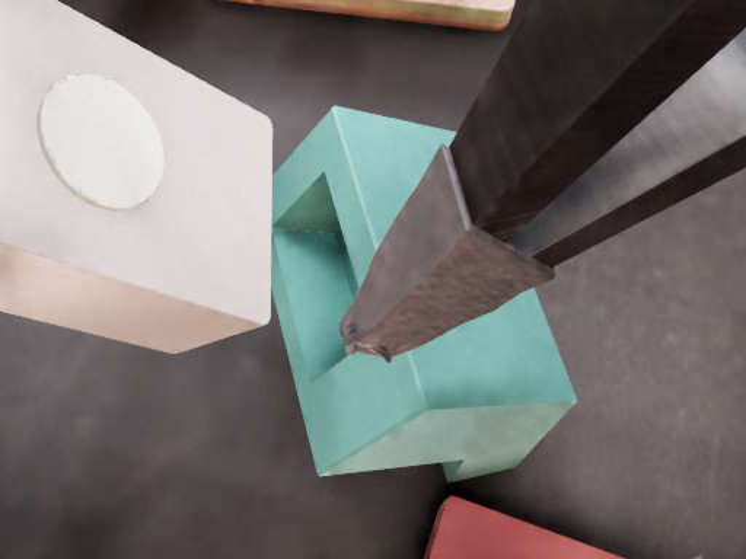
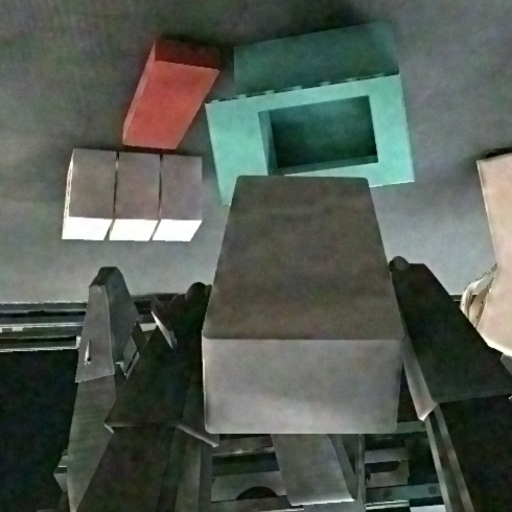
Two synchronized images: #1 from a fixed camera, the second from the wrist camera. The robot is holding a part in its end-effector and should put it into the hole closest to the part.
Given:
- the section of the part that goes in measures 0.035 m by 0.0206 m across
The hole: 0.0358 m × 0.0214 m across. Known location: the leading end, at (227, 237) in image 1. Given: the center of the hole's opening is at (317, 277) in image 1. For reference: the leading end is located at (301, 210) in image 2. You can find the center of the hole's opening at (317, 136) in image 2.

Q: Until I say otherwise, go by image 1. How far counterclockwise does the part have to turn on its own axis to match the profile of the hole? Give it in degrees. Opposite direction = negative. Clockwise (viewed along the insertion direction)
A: 11.4
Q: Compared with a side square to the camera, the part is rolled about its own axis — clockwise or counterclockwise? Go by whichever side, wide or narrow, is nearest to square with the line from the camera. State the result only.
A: Counterclockwise
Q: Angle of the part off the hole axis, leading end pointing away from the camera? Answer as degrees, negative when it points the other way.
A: 9.1
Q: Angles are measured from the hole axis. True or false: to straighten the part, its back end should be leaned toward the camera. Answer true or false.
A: false
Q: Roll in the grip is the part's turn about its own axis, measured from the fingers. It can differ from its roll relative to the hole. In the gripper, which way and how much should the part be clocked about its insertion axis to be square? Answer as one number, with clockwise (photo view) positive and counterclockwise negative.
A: -9.7°
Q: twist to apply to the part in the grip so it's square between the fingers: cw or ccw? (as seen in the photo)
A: ccw
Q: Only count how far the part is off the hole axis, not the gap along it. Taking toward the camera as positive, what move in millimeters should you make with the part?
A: -15.7 mm
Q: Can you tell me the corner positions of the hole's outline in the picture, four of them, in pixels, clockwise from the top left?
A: (324, 170), (372, 336), (310, 384), (270, 227)
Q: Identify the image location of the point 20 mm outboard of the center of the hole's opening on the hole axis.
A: (226, 271)
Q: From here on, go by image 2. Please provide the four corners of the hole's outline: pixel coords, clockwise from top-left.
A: (257, 111), (368, 95), (378, 162), (268, 177)
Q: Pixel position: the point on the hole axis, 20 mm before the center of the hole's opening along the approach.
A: (308, 145)
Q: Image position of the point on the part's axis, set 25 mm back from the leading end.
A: (301, 258)
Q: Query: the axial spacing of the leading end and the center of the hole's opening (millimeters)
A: 29.1
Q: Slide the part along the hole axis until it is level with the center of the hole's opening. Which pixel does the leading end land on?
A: (315, 188)
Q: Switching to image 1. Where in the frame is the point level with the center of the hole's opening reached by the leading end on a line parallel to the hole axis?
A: (369, 250)
